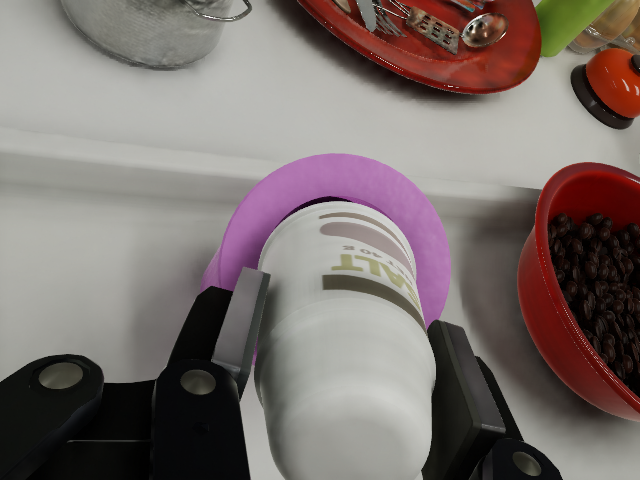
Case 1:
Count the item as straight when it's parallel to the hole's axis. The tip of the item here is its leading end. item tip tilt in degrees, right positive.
4
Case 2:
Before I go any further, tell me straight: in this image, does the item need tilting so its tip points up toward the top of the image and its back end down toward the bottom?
No
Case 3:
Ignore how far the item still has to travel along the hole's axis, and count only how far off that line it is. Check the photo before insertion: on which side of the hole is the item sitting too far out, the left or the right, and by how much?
The left, 1.3 mm
